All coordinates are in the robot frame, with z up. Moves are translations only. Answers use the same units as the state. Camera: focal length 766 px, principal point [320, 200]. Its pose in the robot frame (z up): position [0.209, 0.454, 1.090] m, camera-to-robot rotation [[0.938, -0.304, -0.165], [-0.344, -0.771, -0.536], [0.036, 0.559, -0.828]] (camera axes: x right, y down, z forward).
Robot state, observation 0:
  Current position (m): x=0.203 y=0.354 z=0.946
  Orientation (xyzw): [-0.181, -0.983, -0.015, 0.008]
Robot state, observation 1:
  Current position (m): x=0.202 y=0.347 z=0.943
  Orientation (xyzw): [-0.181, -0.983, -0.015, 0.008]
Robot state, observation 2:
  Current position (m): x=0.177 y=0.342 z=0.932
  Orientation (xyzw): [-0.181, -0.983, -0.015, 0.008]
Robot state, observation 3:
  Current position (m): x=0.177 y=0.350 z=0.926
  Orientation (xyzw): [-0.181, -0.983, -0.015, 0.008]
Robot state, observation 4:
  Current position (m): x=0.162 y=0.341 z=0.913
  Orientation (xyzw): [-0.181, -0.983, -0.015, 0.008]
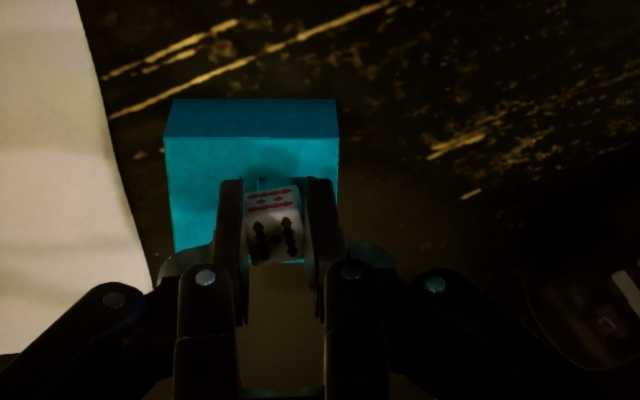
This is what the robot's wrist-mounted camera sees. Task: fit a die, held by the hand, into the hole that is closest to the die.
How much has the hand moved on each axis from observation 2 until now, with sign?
x=-0.015 y=-0.001 z=-0.019
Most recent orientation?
[-0.181, -0.983, -0.015, 0.008]
